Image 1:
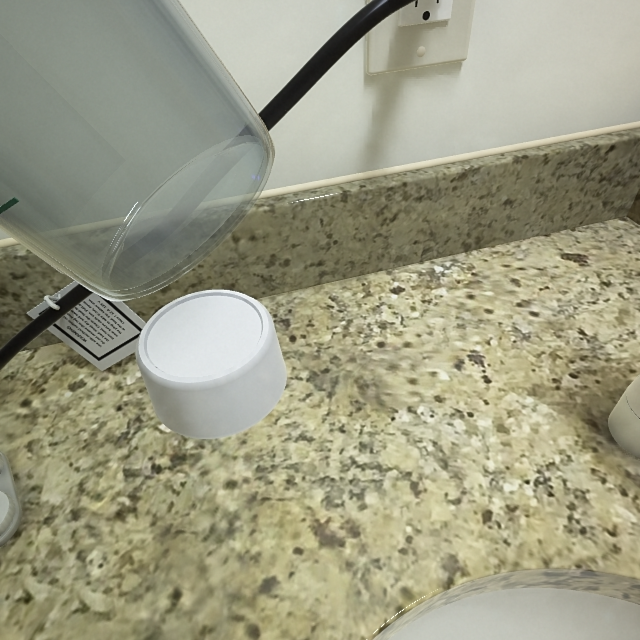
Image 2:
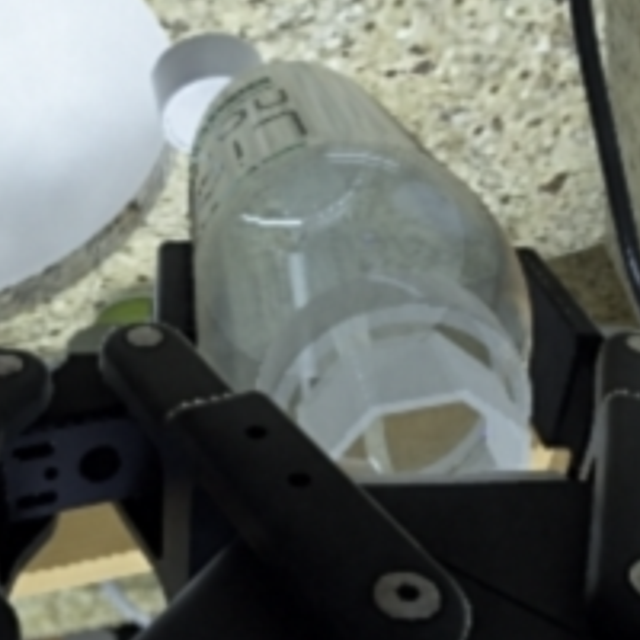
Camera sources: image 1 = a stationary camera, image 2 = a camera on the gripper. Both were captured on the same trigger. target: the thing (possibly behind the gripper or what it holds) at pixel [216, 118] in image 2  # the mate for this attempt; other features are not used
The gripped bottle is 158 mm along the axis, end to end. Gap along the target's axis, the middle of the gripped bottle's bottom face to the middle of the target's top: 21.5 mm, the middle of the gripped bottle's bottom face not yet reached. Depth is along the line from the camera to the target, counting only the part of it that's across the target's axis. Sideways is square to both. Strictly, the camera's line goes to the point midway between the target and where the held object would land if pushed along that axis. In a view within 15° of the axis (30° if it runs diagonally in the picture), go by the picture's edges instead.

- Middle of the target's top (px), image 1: (204, 331)
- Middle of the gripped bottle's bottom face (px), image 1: (186, 214)
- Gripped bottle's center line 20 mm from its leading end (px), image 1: (121, 148)
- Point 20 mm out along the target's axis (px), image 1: (183, 266)
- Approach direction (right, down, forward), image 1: [0.05, 0.72, 0.70]
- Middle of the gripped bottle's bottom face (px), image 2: (289, 153)
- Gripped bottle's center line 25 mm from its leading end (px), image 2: (300, 179)
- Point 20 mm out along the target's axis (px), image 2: (225, 164)
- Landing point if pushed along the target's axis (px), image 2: (276, 104)
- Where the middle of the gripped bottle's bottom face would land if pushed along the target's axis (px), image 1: (205, 283)

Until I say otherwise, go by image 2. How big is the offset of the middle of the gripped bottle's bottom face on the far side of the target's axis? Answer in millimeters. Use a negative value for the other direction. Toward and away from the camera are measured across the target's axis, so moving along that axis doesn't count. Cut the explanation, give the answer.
0

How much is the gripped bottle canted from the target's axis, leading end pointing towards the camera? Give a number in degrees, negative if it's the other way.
-29

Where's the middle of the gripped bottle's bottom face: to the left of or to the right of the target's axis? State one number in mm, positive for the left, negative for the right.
-19

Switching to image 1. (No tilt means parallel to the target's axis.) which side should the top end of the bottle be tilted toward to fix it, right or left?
right

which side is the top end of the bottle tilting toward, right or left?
left

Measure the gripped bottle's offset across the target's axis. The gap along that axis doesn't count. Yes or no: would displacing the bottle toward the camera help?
Yes

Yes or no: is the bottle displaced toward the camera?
No
